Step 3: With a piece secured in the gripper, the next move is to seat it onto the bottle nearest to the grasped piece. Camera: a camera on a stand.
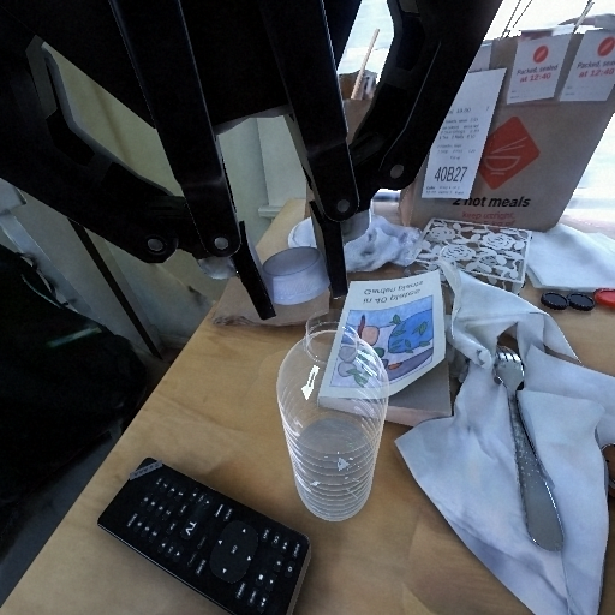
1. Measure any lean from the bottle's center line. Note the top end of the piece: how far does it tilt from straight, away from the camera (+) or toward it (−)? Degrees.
6°
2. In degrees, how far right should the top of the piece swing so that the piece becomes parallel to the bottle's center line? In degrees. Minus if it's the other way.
+10
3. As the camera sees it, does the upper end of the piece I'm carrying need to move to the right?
Yes
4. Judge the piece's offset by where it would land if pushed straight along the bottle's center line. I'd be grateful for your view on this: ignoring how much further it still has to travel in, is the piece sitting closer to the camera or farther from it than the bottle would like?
farther
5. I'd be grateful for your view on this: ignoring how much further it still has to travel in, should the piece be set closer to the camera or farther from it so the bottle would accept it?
closer
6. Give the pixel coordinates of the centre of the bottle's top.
x=331, y=340
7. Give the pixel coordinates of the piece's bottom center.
x=298, y=285
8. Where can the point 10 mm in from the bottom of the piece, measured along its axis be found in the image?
x=292, y=264
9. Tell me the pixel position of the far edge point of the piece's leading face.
x=299, y=269
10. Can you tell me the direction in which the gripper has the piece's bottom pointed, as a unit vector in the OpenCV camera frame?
[0.23, 0.79, 0.56]
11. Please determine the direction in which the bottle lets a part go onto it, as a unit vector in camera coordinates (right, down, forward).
[0.06, 0.75, 0.66]
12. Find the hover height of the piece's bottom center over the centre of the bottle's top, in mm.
30 mm
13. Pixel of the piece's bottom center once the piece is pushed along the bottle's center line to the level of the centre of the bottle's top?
x=303, y=334
